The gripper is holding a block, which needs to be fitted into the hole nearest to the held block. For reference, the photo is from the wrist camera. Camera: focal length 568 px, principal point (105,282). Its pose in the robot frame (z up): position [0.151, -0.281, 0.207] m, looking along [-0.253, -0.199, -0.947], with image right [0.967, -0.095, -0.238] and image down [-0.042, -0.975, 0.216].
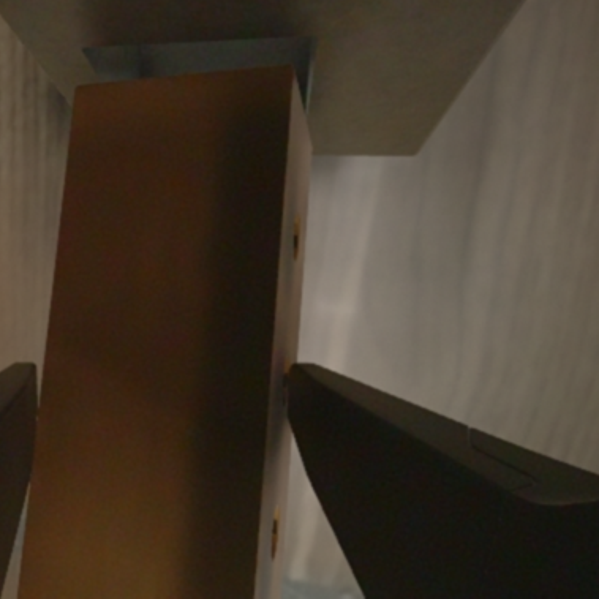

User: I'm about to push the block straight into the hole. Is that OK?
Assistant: Not yet. Twist the block 8° clockwise, as seen from its rear end. Then guide it straight in.
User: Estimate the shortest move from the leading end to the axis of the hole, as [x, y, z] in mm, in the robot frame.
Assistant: [0.1, 0.1, 0.3]
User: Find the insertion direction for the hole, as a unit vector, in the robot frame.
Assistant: [0.12, 0.93, -0.34]
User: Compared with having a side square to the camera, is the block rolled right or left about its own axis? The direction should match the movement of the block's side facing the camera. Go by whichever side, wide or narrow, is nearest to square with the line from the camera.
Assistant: Left
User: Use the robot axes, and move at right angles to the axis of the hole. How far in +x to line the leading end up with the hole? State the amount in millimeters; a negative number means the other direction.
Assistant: 0.1
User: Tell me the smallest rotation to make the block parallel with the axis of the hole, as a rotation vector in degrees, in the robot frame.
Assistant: [0, 0, 0]
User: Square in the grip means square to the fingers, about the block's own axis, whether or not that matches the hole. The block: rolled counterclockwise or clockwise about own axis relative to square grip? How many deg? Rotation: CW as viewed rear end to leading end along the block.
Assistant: Counterclockwise, 25°
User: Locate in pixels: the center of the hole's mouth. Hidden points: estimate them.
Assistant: (205,94)
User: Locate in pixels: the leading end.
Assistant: (202,117)
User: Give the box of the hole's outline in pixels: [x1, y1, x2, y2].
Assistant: [80, 35, 318, 132]
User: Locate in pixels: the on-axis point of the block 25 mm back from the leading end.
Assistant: (192,235)
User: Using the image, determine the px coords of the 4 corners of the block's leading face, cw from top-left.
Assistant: (74,83), (293,60), (312,145), (144,153)
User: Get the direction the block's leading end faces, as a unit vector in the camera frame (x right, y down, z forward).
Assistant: [0.10, -0.99, 0.10]
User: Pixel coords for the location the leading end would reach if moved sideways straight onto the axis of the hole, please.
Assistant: (203,116)
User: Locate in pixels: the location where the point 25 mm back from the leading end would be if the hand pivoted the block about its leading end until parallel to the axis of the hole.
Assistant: (192,235)
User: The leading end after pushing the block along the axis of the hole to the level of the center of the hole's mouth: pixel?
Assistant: (204,94)
